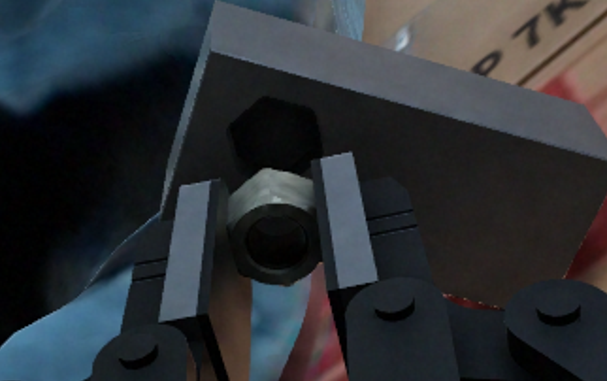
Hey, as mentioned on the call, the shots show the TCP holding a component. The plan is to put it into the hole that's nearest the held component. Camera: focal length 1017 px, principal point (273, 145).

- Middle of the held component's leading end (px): (276, 211)
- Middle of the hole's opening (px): (275, 142)
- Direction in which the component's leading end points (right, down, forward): [-0.01, -0.41, 0.91]
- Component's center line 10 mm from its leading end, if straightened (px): (277, 244)
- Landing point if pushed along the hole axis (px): (273, 133)
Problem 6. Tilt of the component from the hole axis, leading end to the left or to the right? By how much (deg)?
0 deg
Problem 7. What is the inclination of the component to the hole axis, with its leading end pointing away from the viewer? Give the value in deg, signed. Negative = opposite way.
3
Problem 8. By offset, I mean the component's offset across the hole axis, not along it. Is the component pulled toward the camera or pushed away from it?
pulled
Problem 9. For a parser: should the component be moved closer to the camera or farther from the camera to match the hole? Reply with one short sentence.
It should be moved farther from the camera.
